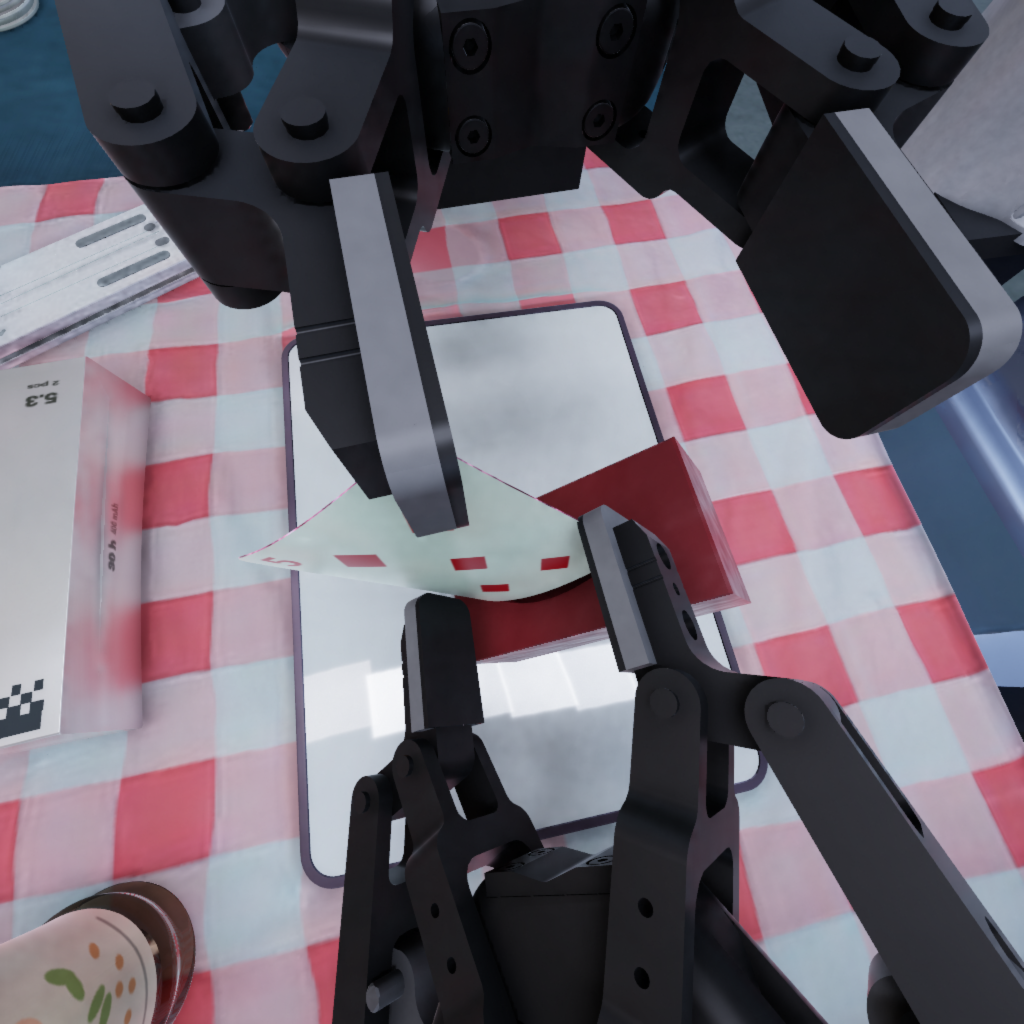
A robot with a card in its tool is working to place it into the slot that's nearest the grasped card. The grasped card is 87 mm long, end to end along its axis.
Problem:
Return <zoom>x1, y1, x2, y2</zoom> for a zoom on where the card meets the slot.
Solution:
<zoom>250, 250, 770, 770</zoom>
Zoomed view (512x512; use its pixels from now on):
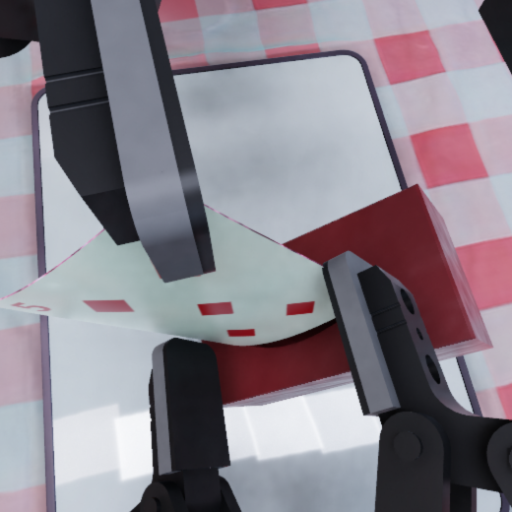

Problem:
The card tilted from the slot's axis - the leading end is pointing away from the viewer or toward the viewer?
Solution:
toward

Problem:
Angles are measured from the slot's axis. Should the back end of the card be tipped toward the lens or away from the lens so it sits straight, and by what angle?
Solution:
Toward the lens, 3°

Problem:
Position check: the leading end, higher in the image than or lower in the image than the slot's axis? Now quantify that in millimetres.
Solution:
0 mm

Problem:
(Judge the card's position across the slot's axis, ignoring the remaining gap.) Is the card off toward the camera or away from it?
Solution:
toward

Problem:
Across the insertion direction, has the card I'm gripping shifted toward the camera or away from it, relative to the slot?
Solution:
It has shifted toward the camera.

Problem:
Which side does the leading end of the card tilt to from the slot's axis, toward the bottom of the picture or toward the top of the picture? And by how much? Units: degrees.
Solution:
down, 1 deg

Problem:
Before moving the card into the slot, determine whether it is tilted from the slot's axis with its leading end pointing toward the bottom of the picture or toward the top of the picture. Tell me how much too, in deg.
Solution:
down, 1 deg

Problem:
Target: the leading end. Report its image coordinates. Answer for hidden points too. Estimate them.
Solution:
[302, 327]

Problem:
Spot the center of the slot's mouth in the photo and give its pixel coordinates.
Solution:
[304, 326]

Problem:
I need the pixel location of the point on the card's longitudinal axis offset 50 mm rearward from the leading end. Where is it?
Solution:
[197, 298]

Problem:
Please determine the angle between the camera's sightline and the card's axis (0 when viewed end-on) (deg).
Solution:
32 deg

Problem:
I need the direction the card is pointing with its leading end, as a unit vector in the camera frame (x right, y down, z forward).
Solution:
[0.59, 0.26, 0.76]

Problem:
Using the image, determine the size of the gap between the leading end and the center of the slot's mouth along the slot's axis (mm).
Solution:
7 mm

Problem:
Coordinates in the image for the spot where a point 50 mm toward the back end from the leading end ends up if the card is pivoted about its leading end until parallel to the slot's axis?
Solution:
[204, 304]

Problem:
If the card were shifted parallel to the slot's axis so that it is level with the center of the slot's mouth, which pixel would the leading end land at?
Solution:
[312, 329]

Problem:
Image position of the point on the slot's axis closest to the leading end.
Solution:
[295, 324]
